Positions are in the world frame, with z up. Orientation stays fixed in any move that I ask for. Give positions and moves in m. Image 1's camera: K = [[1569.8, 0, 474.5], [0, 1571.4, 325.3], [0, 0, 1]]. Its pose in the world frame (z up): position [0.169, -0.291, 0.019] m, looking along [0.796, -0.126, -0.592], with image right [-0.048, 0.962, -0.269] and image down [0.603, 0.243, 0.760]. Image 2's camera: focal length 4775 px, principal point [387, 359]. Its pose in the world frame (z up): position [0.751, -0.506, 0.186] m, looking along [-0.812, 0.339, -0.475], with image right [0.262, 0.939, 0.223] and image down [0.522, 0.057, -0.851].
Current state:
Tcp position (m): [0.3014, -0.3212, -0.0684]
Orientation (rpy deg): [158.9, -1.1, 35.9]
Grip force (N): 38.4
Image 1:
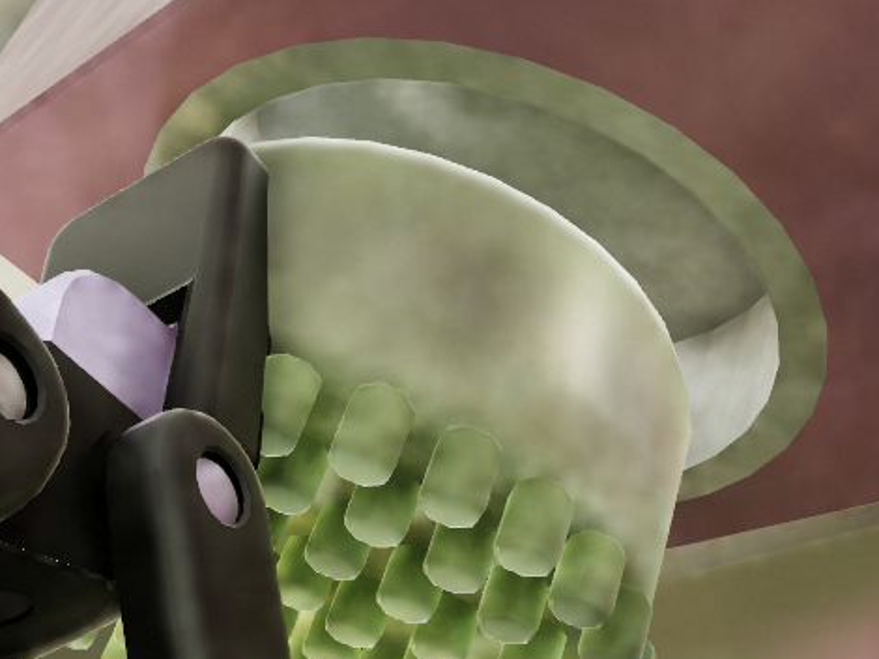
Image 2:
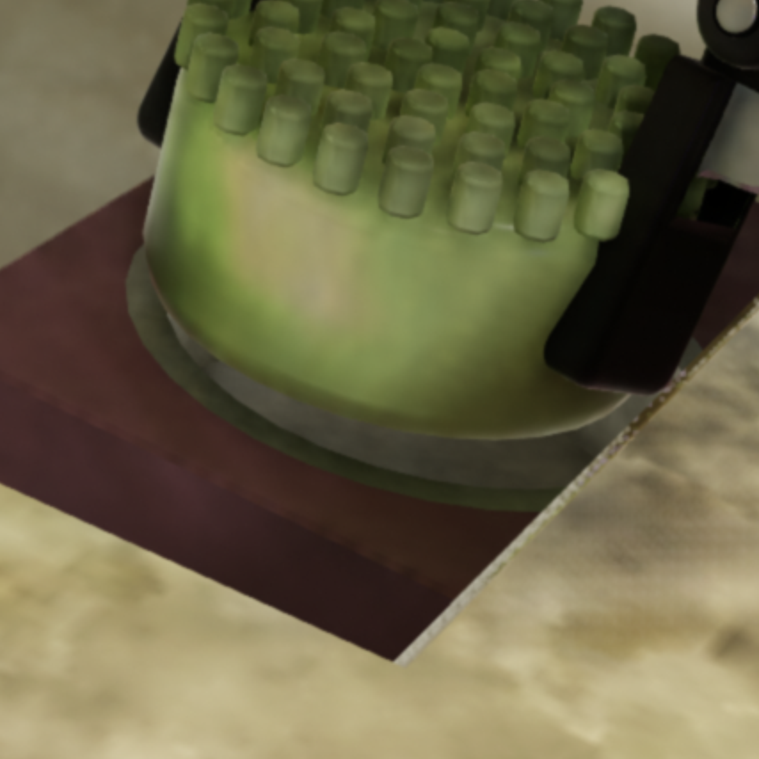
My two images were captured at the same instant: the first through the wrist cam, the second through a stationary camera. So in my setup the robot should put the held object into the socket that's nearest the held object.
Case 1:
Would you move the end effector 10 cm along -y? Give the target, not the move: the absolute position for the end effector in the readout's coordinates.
[0.3014, -0.4212, -0.0684]
